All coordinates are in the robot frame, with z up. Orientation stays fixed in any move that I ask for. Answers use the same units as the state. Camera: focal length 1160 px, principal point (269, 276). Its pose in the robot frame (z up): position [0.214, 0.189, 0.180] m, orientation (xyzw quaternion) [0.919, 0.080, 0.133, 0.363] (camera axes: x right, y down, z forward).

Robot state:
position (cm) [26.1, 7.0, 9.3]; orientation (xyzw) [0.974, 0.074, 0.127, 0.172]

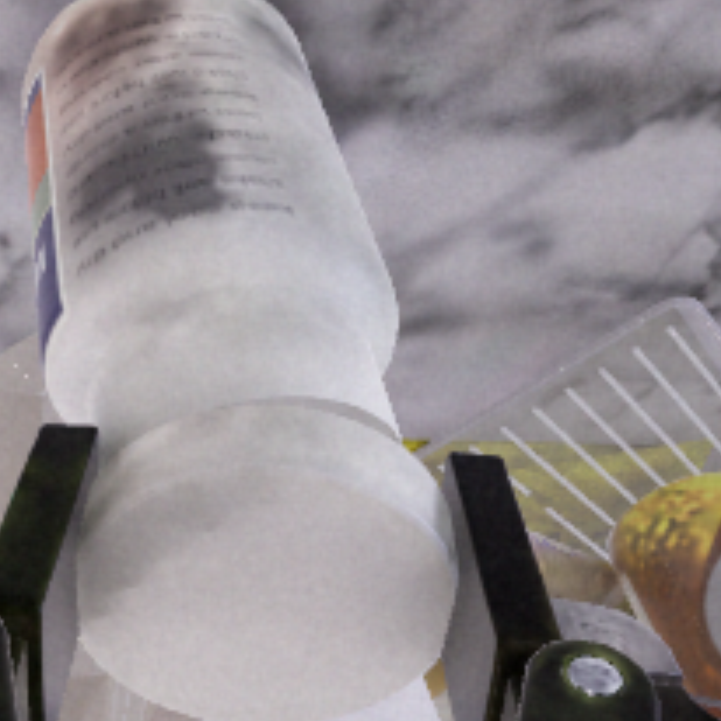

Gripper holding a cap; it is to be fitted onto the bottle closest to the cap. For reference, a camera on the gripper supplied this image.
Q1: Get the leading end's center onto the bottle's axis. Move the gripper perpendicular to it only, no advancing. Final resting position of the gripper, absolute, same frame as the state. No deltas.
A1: [26.1, 6.9, 9.3]
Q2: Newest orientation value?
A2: [0.974, 0.074, 0.127, 0.172]
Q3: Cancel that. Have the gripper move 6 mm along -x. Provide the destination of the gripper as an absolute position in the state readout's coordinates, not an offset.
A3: [25.5, 7.0, 9.3]
